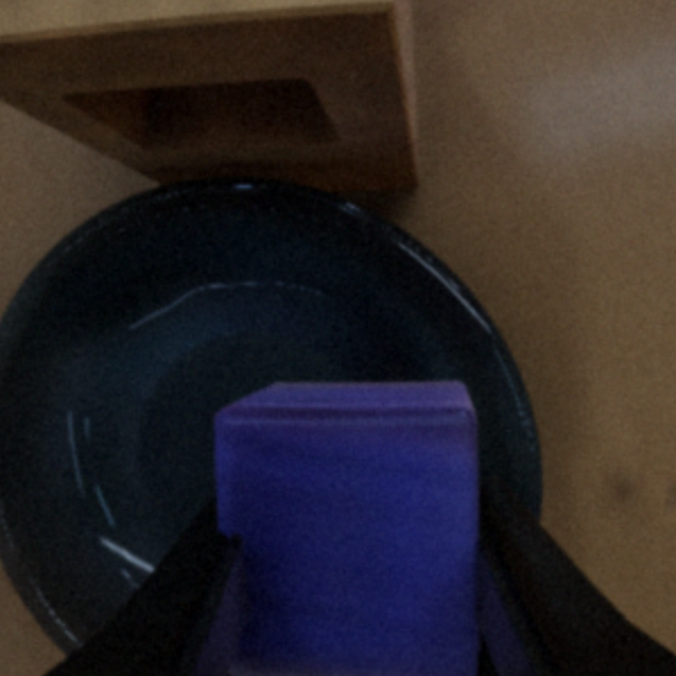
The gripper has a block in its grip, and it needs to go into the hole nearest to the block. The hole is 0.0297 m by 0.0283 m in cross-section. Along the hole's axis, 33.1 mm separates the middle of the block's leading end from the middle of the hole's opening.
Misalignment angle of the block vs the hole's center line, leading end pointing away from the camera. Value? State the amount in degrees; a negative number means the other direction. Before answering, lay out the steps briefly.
If it were straight, the block would be seen about 95° from end-on
It's seen about 97° from end-on
Its rear end leans 97 - 95 = 2° away from the camera, so its leading end points toward the camera
=> -2
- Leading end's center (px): [355, 394]
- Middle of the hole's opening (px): [213, 120]
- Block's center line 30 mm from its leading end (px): [361, 628]
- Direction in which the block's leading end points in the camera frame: [-0.02, -0.98, 0.19]
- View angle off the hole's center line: 75°
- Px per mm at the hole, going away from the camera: 2.2
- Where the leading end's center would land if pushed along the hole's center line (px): [349, 118]
